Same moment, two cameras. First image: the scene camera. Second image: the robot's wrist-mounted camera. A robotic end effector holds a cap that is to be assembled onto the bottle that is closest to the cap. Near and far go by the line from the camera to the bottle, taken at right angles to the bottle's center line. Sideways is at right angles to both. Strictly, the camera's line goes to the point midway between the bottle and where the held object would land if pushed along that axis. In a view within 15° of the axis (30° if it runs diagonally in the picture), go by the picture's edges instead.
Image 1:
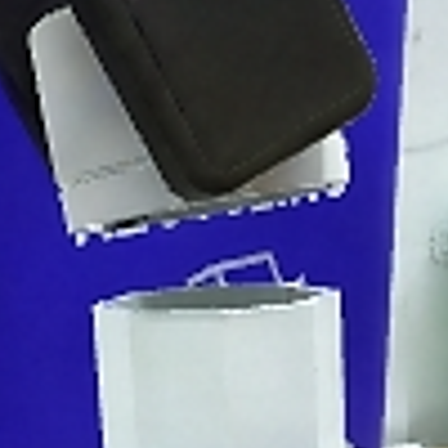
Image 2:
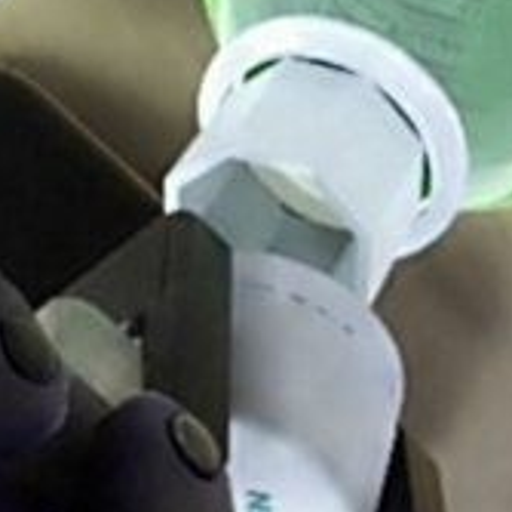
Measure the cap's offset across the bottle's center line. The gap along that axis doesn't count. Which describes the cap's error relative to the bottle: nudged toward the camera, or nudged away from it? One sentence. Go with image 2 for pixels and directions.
It's nudged away from the camera.
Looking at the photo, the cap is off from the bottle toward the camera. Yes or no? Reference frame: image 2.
No
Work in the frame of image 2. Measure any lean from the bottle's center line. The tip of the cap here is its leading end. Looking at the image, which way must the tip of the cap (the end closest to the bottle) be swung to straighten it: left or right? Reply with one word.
right
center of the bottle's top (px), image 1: (217, 297)
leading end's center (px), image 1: (209, 210)
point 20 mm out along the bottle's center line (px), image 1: (206, 90)
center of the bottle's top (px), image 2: (265, 244)
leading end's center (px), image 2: (261, 360)
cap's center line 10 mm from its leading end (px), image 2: (235, 435)
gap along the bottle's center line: 0.8 cm
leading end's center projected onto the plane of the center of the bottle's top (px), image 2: (291, 308)
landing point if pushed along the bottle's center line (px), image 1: (213, 289)
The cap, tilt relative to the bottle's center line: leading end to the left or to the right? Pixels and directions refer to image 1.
right
